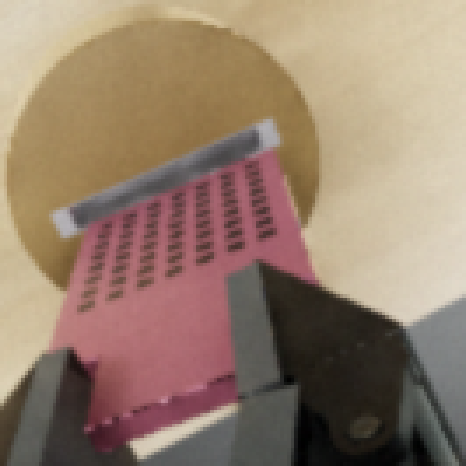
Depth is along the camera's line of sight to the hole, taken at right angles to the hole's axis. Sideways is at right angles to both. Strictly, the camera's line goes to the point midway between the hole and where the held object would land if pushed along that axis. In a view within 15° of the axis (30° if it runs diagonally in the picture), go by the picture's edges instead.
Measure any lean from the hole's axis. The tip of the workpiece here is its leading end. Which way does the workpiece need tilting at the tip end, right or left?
Left

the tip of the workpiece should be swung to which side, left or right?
left

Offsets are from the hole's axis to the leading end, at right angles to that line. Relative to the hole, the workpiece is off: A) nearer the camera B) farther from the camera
B

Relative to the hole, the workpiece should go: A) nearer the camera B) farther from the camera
A

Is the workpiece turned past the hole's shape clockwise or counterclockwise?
counterclockwise

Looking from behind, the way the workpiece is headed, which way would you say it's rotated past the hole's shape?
Counterclockwise.

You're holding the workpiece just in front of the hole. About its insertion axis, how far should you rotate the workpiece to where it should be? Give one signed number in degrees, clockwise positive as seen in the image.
+2°

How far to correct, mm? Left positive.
2.4 mm

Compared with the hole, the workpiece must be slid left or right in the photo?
Left

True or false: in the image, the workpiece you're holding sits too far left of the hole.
False
